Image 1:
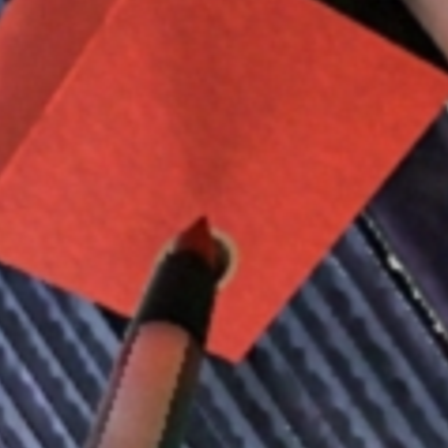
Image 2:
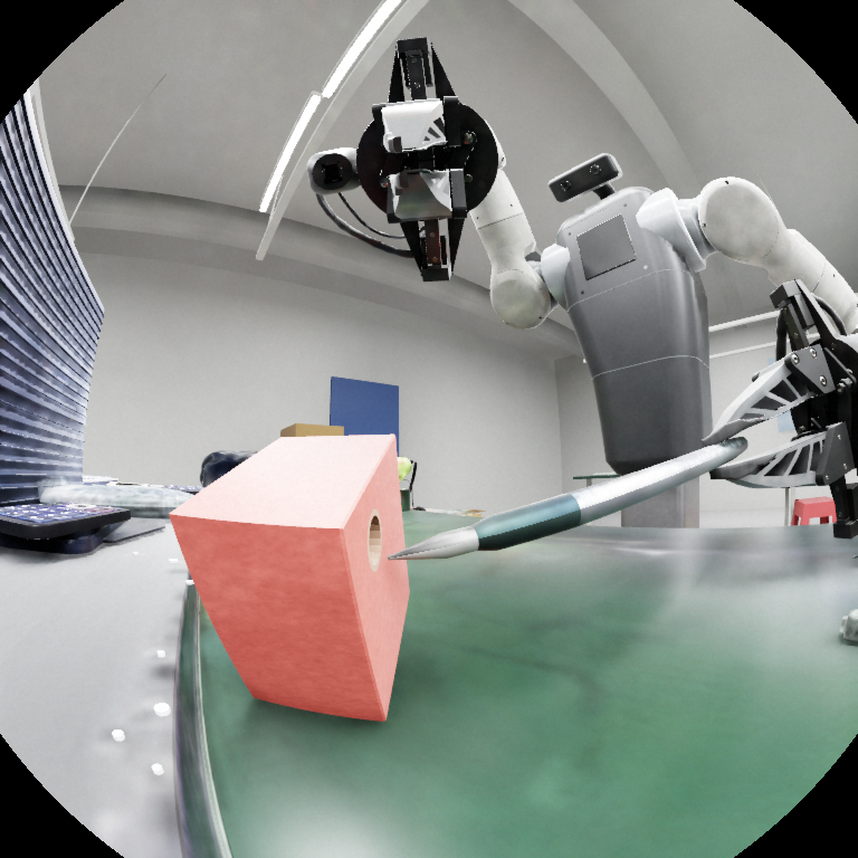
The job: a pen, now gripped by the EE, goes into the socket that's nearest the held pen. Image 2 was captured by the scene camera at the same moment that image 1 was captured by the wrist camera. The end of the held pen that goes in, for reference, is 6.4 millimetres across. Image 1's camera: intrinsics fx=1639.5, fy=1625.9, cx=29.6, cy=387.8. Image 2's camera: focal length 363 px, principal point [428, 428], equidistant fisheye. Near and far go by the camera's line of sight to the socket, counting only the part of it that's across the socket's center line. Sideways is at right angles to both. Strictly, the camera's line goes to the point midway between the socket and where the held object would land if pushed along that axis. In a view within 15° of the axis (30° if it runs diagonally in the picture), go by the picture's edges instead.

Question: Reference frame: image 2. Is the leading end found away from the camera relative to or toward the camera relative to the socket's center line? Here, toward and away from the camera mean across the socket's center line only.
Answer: away
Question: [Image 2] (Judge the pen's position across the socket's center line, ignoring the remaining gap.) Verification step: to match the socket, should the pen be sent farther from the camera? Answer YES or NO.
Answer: NO
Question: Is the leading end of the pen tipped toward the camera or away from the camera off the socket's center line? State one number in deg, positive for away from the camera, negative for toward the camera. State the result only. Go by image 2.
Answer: -20
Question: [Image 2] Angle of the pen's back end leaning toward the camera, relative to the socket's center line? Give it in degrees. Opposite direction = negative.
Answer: -20
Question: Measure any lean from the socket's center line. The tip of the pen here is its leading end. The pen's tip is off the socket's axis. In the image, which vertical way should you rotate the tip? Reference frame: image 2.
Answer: Up
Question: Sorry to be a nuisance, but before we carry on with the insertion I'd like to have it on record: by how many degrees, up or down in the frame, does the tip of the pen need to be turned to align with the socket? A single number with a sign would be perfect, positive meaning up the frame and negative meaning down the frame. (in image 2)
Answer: +13°
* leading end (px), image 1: [203, 218]
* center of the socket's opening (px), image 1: [196, 263]
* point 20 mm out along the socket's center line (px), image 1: [226, 336]
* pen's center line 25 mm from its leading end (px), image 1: [186, 276]
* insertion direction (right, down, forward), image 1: [-0.15, -0.61, 0.78]
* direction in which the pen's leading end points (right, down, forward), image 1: [0.19, -0.43, 0.88]
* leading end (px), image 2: [387, 558]
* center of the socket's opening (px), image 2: [375, 540]
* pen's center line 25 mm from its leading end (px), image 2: [481, 536]
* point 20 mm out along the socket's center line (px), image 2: [467, 540]
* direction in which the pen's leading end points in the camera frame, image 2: [-0.94, 0.13, -0.31]
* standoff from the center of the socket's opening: 1.1 mm
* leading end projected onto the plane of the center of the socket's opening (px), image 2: [383, 558]
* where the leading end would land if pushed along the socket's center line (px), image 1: [202, 214]
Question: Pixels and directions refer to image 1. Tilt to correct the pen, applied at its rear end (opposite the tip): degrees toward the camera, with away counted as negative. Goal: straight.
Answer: -19°
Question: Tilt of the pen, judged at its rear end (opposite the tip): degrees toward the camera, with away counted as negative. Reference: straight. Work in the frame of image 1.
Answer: 19°
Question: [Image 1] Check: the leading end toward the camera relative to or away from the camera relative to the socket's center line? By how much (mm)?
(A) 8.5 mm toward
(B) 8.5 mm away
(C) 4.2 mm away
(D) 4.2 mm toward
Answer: A
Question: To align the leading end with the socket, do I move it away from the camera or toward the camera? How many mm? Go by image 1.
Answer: 8.5 mm away
